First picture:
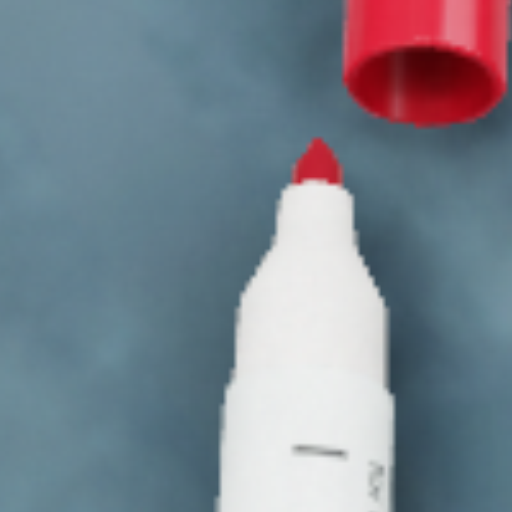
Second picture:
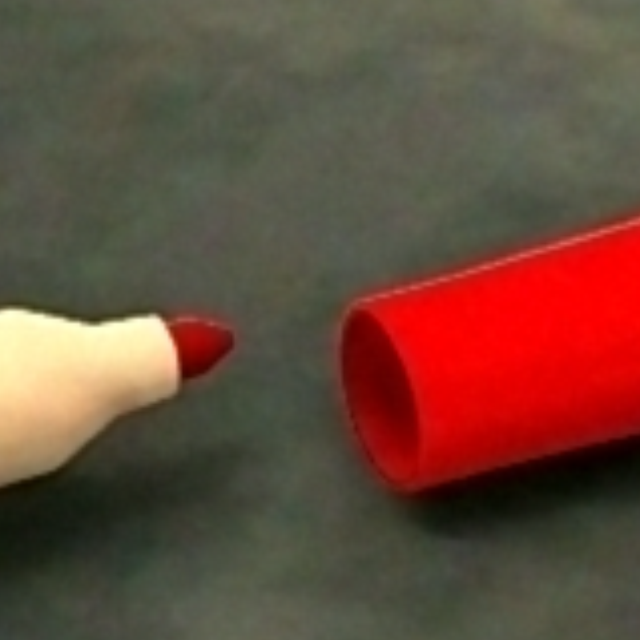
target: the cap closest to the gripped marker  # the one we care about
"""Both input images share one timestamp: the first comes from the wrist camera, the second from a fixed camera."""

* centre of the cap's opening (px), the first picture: (424, 86)
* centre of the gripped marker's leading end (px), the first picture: (318, 144)
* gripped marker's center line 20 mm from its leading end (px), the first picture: (311, 336)
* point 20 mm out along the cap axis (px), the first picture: (416, 270)
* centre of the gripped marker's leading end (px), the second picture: (230, 338)
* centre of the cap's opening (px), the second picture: (380, 397)
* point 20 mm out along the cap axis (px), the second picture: (146, 461)
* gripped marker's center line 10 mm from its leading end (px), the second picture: (114, 368)
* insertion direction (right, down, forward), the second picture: [0.89, -0.25, 0.38]
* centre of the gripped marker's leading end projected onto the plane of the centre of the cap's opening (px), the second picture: (327, 312)
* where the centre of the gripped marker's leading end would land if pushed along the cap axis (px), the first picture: (323, 67)

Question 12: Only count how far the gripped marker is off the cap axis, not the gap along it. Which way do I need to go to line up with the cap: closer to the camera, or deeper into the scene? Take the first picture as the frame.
Deeper into the scene.

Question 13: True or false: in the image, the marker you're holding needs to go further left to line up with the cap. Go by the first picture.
False

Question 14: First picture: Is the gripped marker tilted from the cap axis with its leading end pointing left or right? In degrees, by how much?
left, 1°

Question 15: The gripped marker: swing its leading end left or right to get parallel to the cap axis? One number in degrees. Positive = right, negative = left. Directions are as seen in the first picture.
1

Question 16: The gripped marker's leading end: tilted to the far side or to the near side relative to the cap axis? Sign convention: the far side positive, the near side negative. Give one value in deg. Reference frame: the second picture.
2
